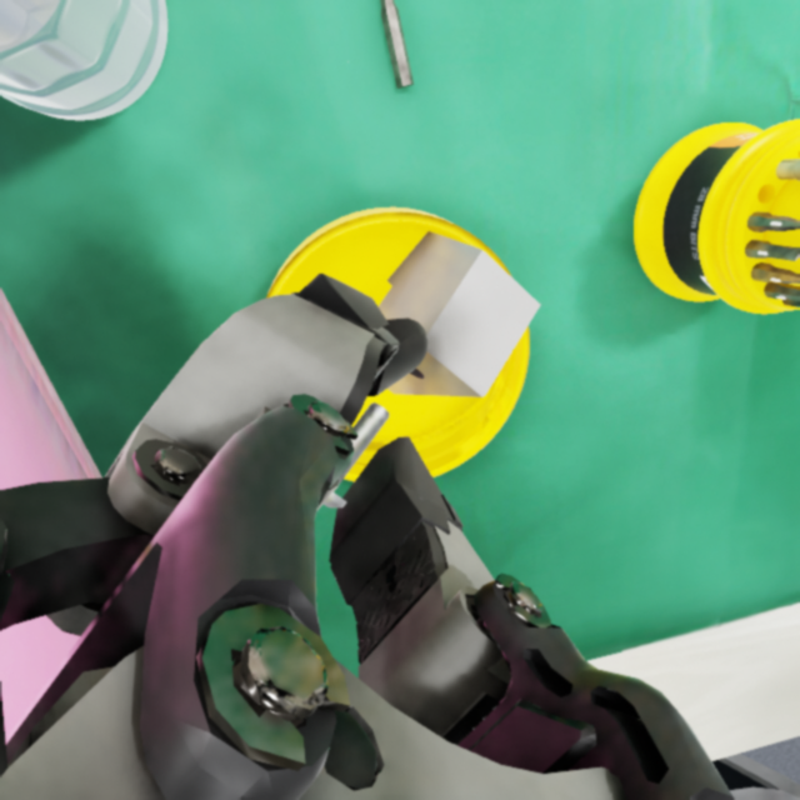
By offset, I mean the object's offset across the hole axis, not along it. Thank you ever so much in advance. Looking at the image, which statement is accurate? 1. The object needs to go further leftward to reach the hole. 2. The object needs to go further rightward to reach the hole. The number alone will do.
2
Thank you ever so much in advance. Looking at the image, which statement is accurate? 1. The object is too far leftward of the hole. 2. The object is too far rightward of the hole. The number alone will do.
1
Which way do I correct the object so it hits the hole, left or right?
right
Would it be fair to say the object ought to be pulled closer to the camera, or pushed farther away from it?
pushed
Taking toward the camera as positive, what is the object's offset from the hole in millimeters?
4.6 mm
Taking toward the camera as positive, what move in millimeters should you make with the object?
-4.6 mm
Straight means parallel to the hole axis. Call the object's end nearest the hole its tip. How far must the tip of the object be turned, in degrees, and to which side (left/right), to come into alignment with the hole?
4 degrees, left
